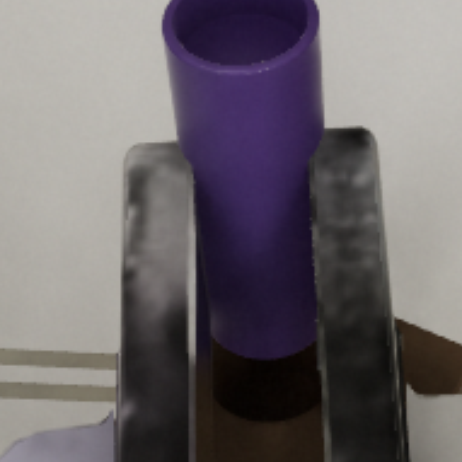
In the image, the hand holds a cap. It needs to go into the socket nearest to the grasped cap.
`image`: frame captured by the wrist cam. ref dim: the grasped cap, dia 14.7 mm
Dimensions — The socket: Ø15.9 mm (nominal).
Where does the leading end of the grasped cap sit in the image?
(267, 306)
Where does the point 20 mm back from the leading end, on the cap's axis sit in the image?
(256, 190)
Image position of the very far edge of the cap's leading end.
(262, 255)
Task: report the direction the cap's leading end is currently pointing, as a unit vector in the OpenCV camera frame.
[0.01, 0.68, 0.73]
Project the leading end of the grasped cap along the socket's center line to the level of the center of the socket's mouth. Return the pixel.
(272, 359)
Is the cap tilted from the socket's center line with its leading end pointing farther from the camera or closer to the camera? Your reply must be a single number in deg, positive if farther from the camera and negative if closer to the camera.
0
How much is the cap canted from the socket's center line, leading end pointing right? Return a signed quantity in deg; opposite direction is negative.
0
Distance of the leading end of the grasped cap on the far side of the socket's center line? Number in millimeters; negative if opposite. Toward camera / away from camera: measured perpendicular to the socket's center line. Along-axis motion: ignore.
0.6
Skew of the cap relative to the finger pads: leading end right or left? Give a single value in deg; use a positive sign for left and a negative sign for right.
0
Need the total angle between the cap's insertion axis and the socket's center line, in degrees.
0
